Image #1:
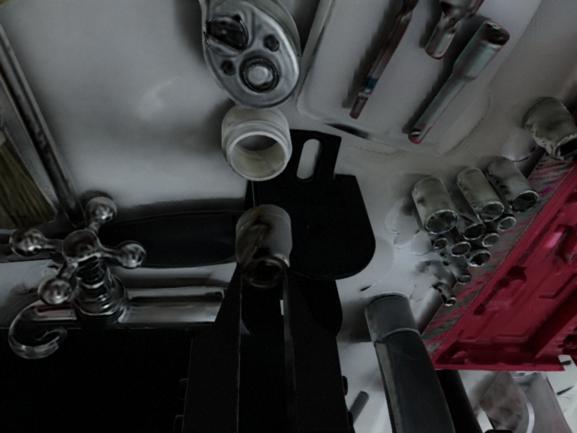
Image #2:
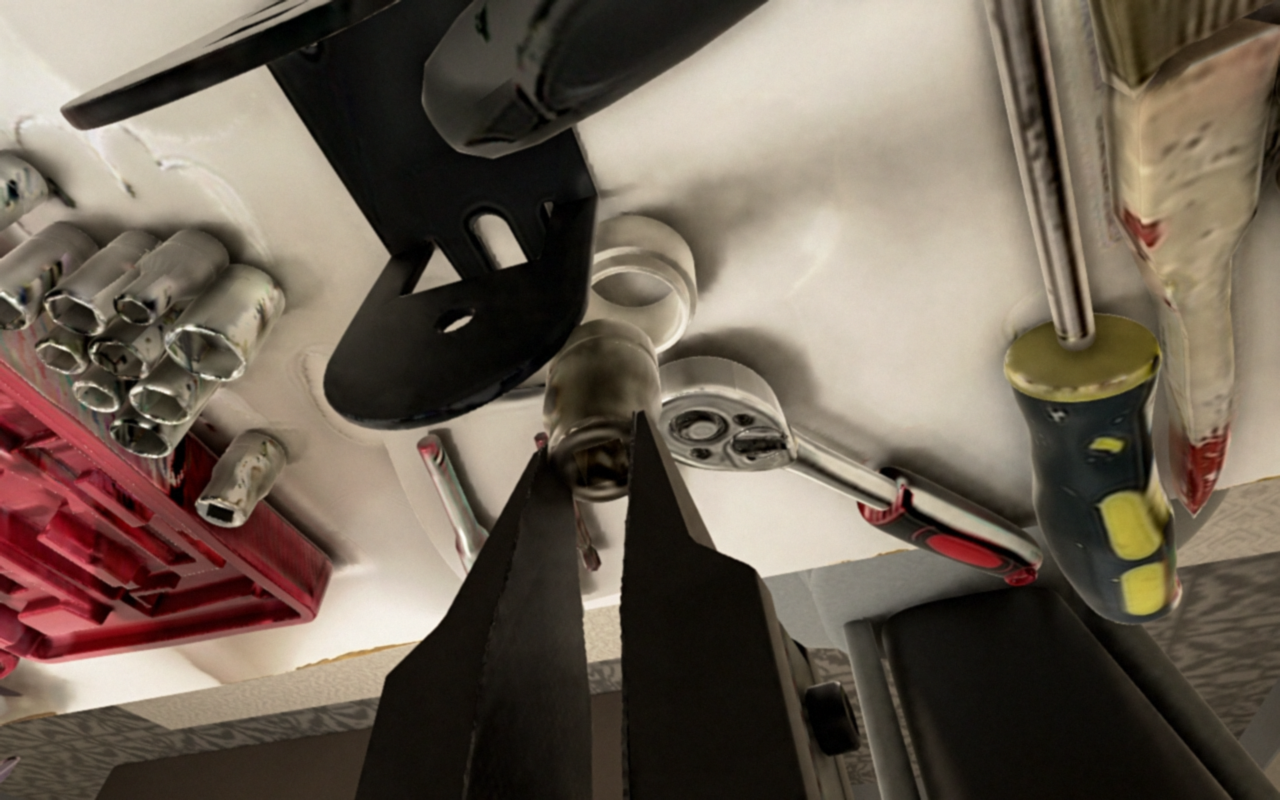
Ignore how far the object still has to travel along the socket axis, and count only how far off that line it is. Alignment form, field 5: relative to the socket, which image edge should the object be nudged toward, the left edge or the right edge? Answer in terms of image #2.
Right edge
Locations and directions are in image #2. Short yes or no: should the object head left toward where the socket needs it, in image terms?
No
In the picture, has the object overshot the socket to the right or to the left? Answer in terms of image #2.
It has overshot to the left.
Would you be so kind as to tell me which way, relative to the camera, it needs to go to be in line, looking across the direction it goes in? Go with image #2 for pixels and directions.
Away from the camera
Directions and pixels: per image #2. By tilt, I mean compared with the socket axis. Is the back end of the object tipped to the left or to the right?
right
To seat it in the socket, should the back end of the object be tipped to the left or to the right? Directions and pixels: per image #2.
left
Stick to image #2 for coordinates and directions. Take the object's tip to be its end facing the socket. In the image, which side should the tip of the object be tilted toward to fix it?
Right
